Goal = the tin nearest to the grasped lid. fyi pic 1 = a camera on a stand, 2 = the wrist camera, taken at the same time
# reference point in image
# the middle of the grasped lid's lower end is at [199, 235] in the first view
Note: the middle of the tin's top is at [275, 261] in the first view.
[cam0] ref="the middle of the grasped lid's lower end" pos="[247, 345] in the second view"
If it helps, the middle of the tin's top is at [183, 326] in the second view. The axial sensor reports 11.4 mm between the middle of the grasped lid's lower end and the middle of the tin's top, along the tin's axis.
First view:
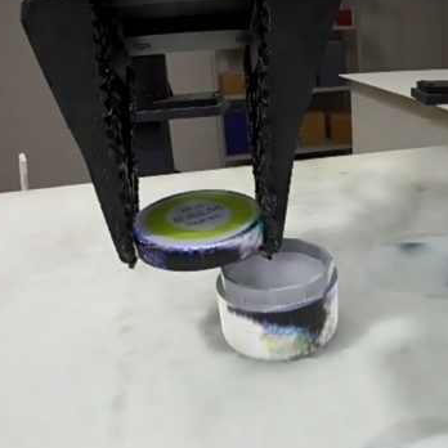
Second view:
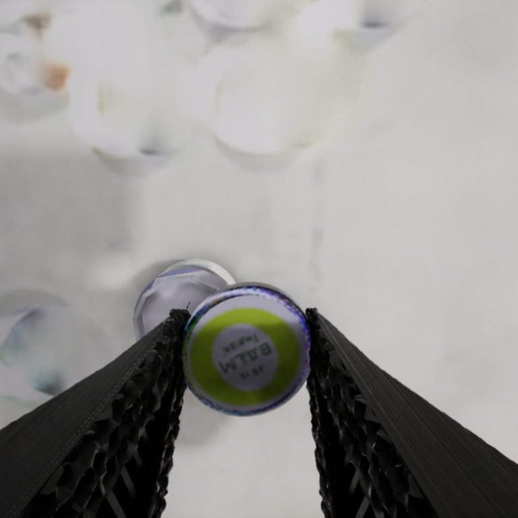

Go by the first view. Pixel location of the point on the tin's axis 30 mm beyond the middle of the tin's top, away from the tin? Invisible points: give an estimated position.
[268, 170]
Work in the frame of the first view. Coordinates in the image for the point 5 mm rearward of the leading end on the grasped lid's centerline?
[197, 220]
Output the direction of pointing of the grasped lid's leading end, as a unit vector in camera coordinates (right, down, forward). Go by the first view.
[0.03, 0.94, 0.35]
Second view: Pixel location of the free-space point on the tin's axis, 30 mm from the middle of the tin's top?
[158, 375]
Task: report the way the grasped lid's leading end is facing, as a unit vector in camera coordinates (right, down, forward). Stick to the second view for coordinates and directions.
[-0.02, -0.12, 0.99]
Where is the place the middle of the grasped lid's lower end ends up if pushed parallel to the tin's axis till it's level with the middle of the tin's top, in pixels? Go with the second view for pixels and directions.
[247, 330]
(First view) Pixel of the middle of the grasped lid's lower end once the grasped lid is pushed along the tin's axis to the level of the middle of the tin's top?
[204, 268]
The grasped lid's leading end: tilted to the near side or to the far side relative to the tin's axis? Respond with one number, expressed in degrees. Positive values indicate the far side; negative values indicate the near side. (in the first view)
4
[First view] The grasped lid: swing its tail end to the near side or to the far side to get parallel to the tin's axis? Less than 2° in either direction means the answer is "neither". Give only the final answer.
far side
